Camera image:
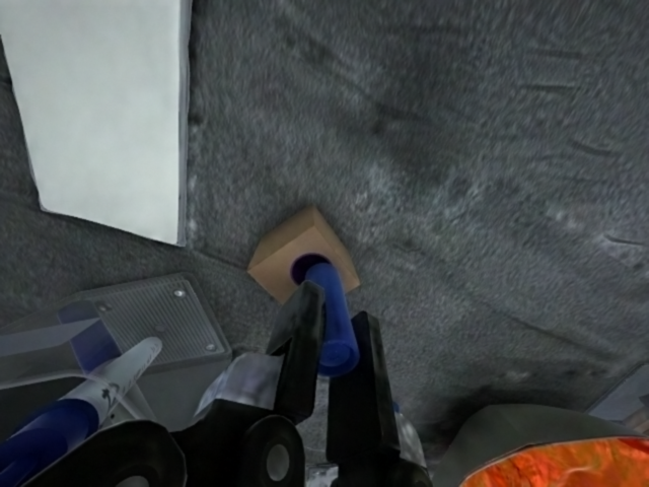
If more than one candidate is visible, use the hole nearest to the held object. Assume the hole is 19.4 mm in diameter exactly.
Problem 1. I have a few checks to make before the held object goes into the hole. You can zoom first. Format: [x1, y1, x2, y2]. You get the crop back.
[250, 240, 400, 390]
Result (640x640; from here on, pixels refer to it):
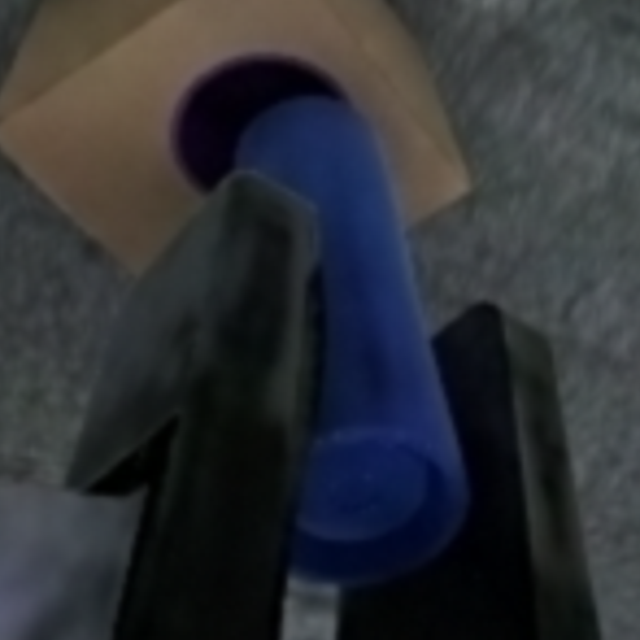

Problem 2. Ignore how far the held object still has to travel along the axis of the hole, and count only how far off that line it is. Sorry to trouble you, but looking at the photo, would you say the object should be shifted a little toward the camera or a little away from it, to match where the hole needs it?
toward

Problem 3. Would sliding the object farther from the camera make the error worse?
Yes
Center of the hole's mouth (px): (264, 136)
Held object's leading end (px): (308, 160)
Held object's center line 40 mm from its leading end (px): (350, 456)
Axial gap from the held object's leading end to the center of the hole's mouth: 2.5 mm
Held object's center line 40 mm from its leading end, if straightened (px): (343, 460)
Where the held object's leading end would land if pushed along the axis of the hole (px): (307, 148)
